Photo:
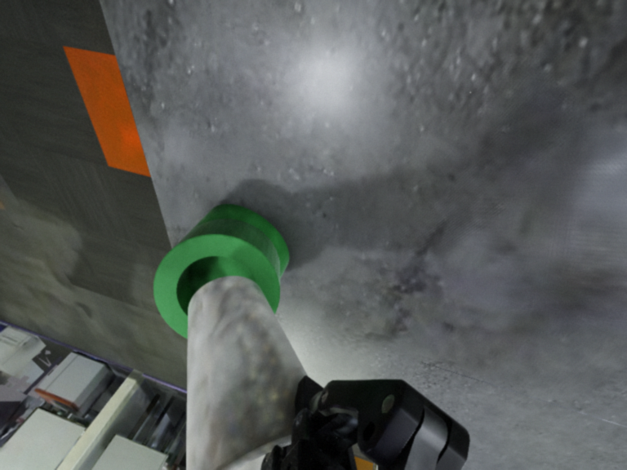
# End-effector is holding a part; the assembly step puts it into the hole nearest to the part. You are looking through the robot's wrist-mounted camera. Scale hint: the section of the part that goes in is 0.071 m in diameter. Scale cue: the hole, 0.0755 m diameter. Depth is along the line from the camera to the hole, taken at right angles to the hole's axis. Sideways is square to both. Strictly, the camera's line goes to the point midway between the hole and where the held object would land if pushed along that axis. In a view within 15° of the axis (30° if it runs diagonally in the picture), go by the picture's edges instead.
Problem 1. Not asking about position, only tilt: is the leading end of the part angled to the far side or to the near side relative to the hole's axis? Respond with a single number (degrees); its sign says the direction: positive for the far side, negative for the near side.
-8
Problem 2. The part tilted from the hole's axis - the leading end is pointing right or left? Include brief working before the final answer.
Leading end at (226, 303)
50 mm back along its center line: (237, 347)
If it were straight, that would be at (215, 336)
The difference has a component of 25.1 px right
At about 1.33 px/mm, that's 25.1 / 1.33 = 18.9 mm
Its rear end leans asin(18.9 / 50) = 22° that way, so its leading end points left
=> Left
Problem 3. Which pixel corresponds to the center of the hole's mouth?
(218, 293)
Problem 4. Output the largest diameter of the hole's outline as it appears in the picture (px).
82 px
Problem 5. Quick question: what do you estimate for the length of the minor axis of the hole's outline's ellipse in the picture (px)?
72 px
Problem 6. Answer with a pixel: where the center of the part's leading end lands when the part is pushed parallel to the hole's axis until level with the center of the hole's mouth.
(229, 294)
